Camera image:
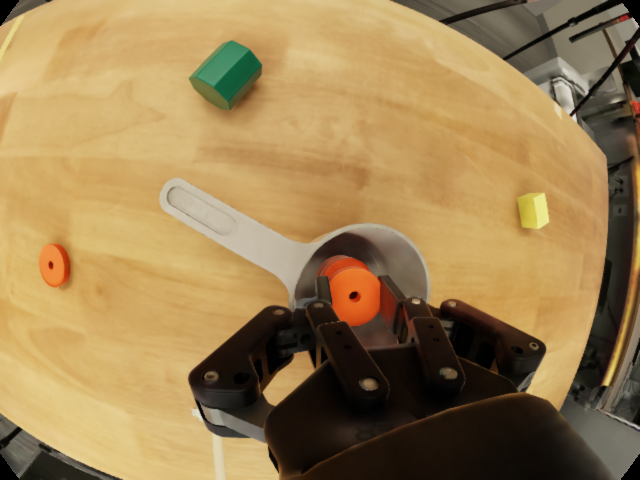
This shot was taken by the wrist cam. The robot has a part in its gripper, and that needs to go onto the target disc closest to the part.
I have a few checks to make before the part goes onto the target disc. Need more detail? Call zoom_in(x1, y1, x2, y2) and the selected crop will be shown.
zoom_in(300, 240, 400, 340)
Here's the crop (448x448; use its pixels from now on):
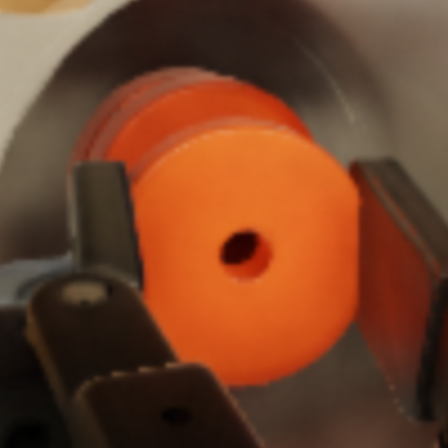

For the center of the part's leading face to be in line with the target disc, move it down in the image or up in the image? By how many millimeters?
4.1 mm up

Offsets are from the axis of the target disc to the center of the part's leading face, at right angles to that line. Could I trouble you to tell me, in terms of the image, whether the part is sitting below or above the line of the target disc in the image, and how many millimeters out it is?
Below, 4.1 mm

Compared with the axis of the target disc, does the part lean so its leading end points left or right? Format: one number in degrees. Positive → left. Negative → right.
-8

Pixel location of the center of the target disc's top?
(213, 203)

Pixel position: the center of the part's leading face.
(231, 244)

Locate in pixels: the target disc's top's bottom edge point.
(211, 320)

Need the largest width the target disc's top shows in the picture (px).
246

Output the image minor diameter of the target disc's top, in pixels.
226

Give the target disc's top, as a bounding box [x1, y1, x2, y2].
[93, 81, 327, 320]

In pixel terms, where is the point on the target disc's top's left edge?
(91, 210)

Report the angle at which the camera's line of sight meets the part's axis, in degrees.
16

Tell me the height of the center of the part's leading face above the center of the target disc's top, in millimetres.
9.2

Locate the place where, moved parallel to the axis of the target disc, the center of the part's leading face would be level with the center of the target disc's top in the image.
(212, 229)

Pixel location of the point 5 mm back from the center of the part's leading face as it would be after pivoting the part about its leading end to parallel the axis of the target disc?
(242, 253)
